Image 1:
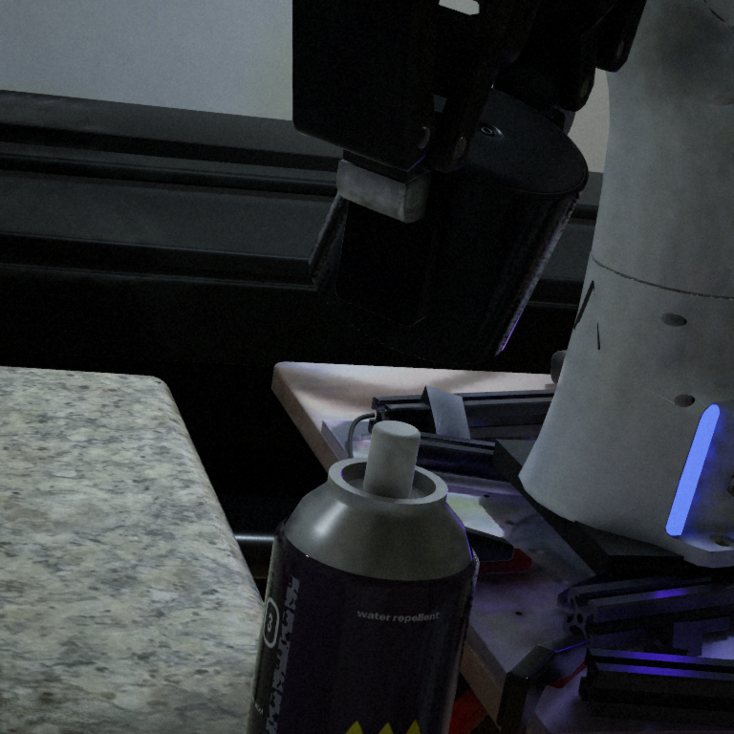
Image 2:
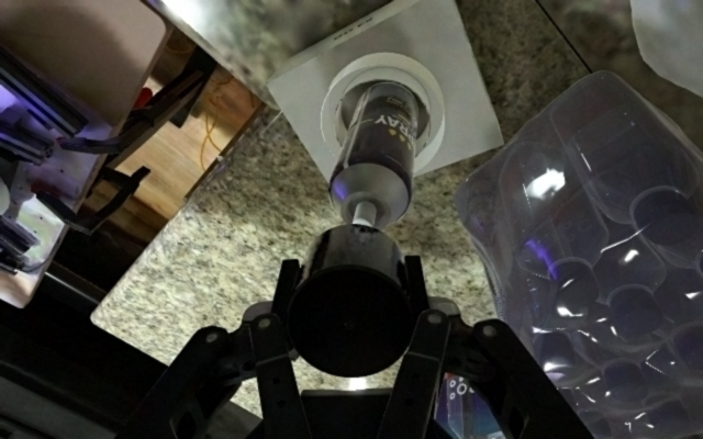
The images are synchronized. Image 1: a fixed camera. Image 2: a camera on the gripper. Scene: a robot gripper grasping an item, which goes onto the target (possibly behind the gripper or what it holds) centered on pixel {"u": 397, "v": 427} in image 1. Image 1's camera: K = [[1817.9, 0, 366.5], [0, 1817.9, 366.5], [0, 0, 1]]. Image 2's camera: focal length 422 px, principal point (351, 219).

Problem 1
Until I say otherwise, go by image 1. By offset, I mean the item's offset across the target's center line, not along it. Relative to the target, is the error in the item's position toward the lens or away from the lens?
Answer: Away from the lens

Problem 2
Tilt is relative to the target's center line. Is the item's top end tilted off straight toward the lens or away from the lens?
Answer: Toward the lens, 15 degrees.

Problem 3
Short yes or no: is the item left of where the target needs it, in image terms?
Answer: Yes

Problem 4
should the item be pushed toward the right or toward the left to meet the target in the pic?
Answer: toward the right

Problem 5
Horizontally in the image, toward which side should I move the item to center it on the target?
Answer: The right.

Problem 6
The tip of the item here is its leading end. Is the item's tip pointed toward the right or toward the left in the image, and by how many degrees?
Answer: Toward the left, 14°

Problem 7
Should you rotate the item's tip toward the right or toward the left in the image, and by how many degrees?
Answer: Toward the right, 14°

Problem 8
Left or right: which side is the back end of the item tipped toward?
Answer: Right
